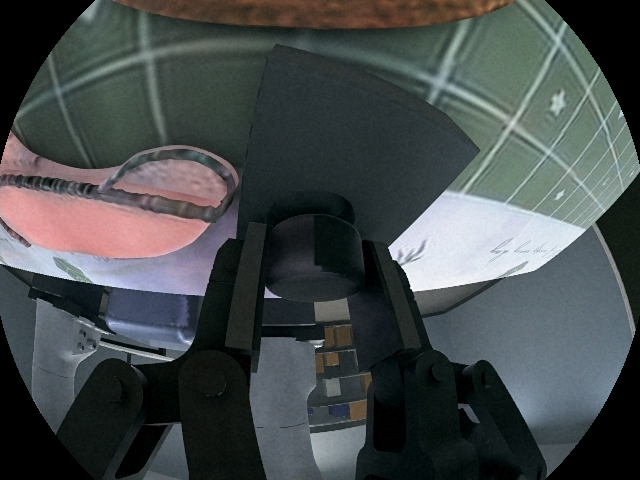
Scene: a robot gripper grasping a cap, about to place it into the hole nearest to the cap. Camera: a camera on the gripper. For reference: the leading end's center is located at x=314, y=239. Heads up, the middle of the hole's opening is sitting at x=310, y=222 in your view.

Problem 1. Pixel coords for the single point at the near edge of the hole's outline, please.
x=307, y=189
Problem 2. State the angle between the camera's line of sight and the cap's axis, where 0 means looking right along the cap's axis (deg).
58°
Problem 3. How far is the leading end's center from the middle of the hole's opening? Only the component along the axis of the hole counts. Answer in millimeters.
6.6 mm
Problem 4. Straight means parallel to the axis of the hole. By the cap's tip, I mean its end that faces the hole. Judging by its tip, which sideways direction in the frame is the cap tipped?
Right
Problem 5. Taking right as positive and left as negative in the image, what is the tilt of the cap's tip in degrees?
4°
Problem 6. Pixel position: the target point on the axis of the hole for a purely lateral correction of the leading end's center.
x=311, y=238
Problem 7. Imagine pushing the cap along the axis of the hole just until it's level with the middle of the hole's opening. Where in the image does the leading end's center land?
x=312, y=223
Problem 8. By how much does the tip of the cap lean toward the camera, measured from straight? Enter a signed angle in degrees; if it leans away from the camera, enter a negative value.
2°
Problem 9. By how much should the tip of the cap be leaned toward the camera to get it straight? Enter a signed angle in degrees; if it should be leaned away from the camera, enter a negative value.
-2°
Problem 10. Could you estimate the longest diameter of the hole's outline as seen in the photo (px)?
91 px
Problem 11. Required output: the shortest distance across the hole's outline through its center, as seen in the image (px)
57 px
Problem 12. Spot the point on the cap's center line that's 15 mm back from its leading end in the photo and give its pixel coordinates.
x=314, y=282
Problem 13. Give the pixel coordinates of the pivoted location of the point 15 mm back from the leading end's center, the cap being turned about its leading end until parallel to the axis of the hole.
x=318, y=281
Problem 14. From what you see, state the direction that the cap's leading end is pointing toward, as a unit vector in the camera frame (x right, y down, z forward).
[-0.02, -0.85, 0.52]
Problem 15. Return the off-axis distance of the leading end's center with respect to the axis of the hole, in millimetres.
0.8 mm
